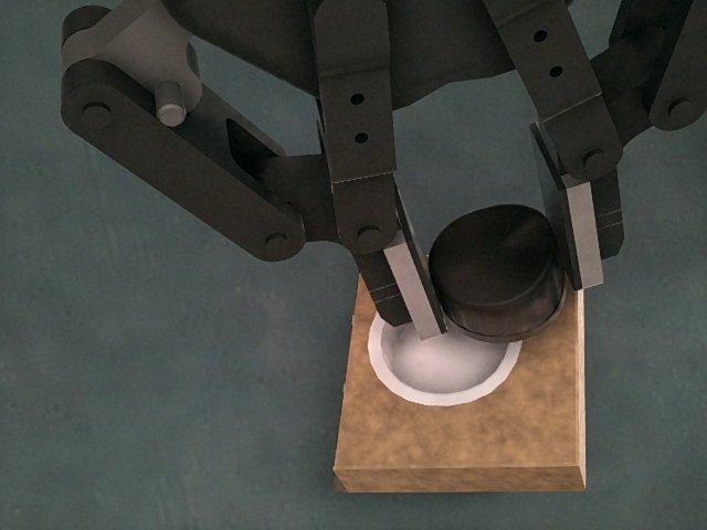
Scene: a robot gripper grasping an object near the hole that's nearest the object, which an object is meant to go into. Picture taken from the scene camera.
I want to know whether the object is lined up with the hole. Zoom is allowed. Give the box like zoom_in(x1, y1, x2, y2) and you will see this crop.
zoom_in(290, 90, 670, 470)
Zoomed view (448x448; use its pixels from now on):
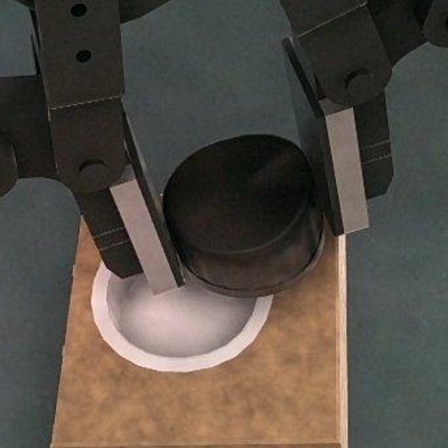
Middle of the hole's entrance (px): (183, 288)
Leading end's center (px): (251, 234)
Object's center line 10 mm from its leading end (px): (243, 207)
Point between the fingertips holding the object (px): (242, 210)
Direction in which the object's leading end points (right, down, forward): [0.27, 0.55, 0.79]
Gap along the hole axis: 5.0 mm
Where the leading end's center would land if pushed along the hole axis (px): (255, 247)
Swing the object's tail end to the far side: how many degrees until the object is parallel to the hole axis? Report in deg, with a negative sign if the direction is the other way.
+1
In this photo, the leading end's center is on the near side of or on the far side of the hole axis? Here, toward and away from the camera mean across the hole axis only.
Far side
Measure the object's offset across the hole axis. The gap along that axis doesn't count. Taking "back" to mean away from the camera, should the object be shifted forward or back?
forward
